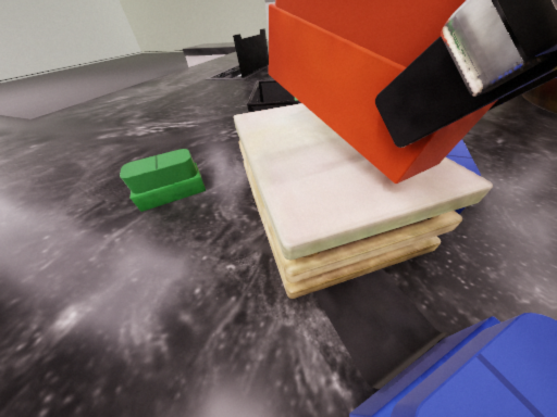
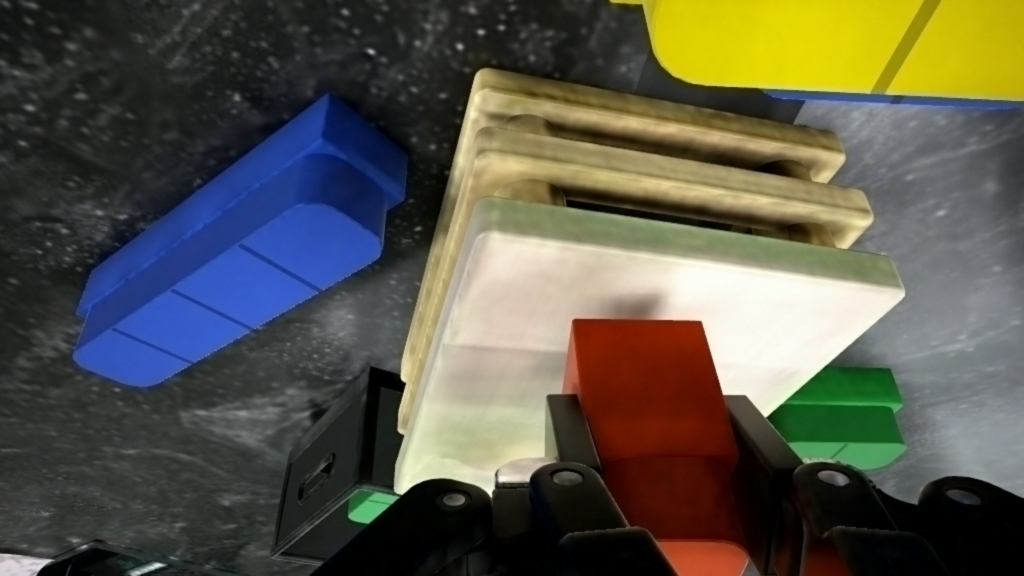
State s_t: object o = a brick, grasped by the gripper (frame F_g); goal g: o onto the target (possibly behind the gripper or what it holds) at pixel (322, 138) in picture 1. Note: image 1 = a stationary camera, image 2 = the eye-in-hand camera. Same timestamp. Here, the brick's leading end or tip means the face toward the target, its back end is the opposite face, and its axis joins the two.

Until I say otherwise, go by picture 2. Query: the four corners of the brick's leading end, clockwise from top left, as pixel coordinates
[572, 317], [702, 319], [624, 573], [536, 573]
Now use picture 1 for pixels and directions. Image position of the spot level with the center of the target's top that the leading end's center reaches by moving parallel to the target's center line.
[331, 142]
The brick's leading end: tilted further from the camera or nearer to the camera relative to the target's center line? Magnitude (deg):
further, 8 deg
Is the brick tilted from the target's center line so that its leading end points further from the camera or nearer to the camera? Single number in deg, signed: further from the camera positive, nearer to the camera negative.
8
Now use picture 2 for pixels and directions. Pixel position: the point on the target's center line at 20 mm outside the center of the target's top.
[603, 475]
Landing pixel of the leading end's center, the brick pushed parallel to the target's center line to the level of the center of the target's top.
[596, 403]
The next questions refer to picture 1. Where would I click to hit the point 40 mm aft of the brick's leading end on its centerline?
[359, 24]
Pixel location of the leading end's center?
[335, 109]
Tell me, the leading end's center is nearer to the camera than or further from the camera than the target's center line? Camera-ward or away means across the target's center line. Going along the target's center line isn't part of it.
nearer
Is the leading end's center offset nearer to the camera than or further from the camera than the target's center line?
nearer
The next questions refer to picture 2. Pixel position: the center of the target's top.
[596, 415]
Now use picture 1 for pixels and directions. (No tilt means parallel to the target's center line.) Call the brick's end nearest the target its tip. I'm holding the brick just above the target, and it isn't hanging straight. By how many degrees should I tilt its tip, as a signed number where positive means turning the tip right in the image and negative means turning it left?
8°
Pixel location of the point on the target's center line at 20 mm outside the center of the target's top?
[325, 109]
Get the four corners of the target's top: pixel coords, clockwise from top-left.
[232, 115], [337, 96], [499, 185], [283, 248]
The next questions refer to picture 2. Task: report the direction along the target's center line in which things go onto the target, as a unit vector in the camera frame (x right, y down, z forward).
[-0.03, -0.81, 0.59]
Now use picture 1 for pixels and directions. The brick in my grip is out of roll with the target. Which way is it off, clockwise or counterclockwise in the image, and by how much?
Counterclockwise, by 11°.
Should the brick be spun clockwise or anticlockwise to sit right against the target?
clockwise
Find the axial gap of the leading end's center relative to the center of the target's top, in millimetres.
22 mm
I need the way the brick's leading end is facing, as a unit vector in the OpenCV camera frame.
[-0.04, 0.58, 0.81]
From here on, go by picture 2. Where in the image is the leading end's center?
[603, 471]
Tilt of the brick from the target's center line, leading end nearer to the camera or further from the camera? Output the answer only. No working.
further
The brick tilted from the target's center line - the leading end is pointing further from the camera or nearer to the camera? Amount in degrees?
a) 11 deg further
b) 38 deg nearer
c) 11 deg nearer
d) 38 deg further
a
